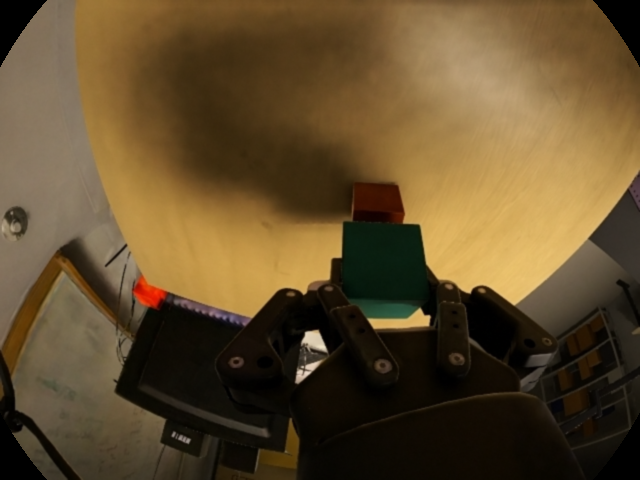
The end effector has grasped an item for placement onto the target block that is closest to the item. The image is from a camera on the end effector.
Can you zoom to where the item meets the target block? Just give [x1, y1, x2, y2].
[310, 150, 500, 340]
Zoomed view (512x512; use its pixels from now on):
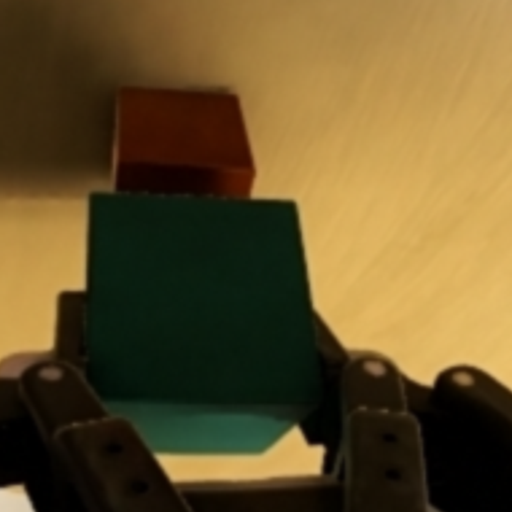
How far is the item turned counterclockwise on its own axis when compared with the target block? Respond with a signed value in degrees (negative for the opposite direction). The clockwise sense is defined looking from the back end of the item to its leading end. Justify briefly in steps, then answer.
Across its leading end, its midline runs from (86, 242) to (273, 249)
Matched to the target block, that would run from (86, 242) to (273, 249)
So it's rolled about 0°
Final answer: 0
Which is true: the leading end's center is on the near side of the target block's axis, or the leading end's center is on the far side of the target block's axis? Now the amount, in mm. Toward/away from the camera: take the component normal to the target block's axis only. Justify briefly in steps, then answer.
Leading end at (181, 246), target block at (179, 217)
Gap along the axis ≈ 18.8 mm
Pushed straight on, it lands at (178, 198)
Its miss has a component of 18.5 px to the near side
Scale that way ≈ 2.57 px/mm
Offset = 18.5 / 2.57 = 7.2 mm
Final answer: near side, 7.2 mm
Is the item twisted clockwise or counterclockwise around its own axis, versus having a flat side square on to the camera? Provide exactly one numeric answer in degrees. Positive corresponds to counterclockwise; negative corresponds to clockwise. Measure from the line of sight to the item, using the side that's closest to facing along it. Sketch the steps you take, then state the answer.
Across its leading end, its midline runs from (86, 242) to (273, 249)
Square to the camera, that would run from (87, 250) to (276, 241)
So it's rolled about 10° clockwise
Final answer: -10
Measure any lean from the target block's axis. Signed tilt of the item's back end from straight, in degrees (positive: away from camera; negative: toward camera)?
+14°
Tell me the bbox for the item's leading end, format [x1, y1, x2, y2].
[84, 189, 299, 290]
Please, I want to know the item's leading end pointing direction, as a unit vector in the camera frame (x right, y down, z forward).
[0.08, -0.86, 0.50]
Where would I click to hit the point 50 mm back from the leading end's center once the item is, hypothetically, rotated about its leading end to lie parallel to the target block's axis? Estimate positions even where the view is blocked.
(188, 411)
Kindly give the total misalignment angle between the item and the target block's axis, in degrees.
14°
